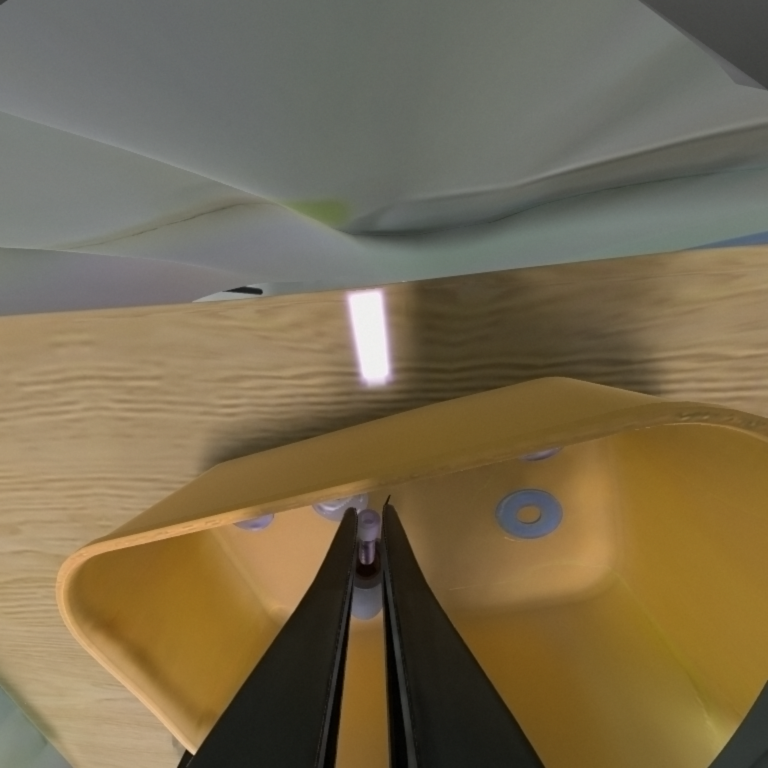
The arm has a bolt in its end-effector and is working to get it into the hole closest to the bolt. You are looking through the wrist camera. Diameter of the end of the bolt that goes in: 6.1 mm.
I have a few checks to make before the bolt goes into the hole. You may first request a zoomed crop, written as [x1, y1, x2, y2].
[310, 490, 410, 590]
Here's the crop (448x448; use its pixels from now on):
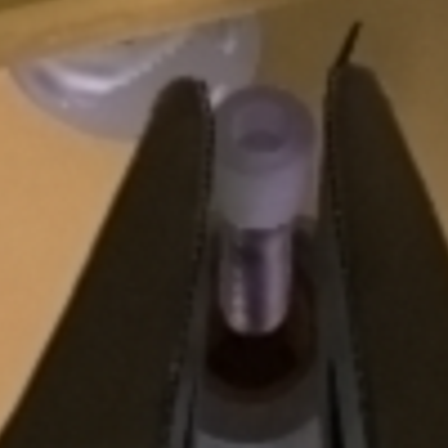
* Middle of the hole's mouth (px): (252,321)
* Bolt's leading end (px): (254,303)
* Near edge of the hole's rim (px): (250,390)
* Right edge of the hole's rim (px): (311,321)
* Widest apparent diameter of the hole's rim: 130 px
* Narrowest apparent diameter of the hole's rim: 115 px
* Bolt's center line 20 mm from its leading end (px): (260,147)
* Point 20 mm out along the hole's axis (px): (256,201)
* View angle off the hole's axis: 25 degrees
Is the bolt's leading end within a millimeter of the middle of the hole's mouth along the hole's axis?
No
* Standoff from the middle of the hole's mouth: 3.4 mm
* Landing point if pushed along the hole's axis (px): (253,322)
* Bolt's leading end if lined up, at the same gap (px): (253,302)
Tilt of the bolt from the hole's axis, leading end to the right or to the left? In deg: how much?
0 degrees
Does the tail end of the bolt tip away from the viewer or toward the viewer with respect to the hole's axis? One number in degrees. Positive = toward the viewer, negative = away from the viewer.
-8
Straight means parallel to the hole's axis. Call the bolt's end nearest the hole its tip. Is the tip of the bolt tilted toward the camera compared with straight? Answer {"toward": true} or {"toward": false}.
{"toward": true}
